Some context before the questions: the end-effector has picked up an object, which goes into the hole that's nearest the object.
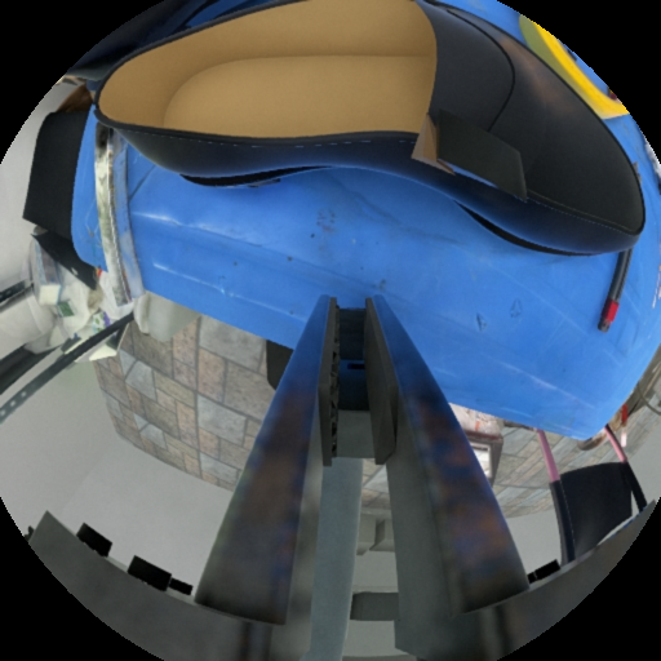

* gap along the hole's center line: 2.9 mm
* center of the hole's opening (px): (366, 366)
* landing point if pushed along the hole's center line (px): (350, 366)
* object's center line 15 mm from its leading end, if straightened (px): (351, 322)
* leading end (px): (351, 360)
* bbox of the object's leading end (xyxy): [337, 358, 364, 361]
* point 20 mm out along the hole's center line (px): (368, 317)
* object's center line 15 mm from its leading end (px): (352, 322)
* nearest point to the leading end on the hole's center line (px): (366, 360)
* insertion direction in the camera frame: [0.02, 0.90, 0.44]
